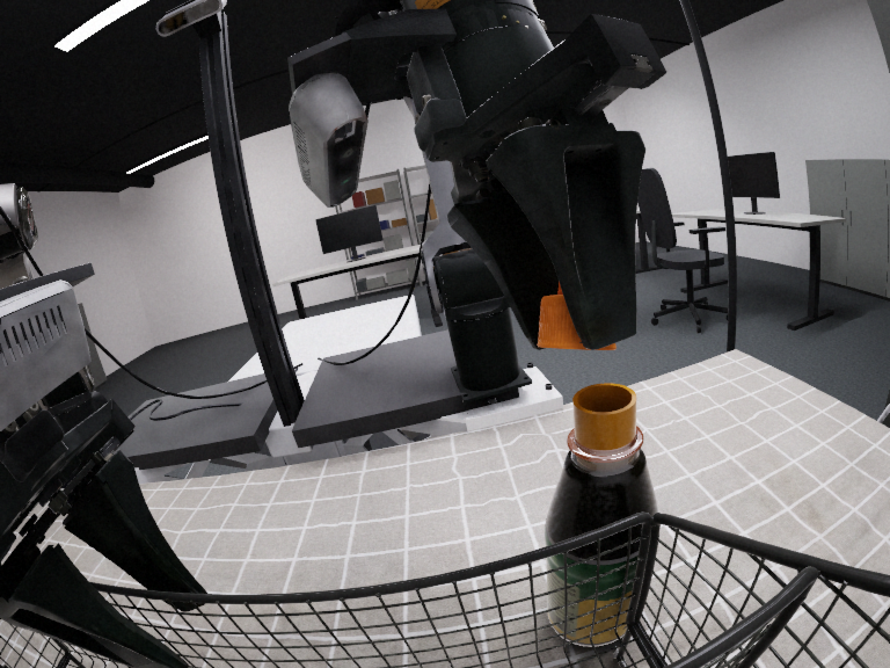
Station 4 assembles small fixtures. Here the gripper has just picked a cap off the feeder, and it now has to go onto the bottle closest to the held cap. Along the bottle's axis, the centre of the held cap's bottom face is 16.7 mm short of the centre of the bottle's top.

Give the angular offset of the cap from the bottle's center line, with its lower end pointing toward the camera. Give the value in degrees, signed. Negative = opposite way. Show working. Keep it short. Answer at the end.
If it were straight, the cap would be seen about 69° from end-on
It's seen about 89° from end-on
Its upper end leans 89 - 69 = 20° away from the camera, so its lower end points toward the camera
=> 20

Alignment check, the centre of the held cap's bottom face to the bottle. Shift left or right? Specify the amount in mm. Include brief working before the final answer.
Lower end at [576, 348], bottle at [604, 397]
Gap along the axis ≈ 16.7 mm
Pushed straight on, it lands at [579, 386]
Its miss has a component of 25.1 px left
Scale that way ≈ 2.48 px/mm
Offset = 25.1 / 2.48 = 10.1 mm
=> Right, 10.1 mm

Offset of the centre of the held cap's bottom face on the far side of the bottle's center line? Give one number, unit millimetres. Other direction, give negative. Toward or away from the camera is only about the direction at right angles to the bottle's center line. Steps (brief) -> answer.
Lower end at [576, 348], bottle at [604, 397]
Gap along the axis ≈ 16.7 mm
Pushed straight on, it lands at [579, 386]
Its miss has a component of 13.3 px away from the camera
Scale that way ≈ 1.17 px/mm
Offset = 13.3 / 1.17 = 11.4 mm
=> 11.4

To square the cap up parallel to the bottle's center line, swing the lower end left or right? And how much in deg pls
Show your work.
Lower end at [576, 348]
10 mm back along its center line: [577, 323]
If it were straight, that would be at [574, 324]
The difference has a component of 2.9 px right
At about 2.52 px/mm, that's 2.9 / 2.52 = 1.2 mm
Its upper end leans asin(1.2 / 10) = 7° that way, so its lower end points left
=> Right, 7°

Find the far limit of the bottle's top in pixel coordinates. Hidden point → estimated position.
[603, 383]

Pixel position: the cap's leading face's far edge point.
[576, 347]

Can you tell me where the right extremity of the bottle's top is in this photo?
[636, 395]

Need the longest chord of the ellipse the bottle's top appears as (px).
64 px

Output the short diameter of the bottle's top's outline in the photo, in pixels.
31 px

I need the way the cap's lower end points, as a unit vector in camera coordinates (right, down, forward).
[-0.04, 1.00, 0.00]

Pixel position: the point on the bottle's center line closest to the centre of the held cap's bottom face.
[603, 357]
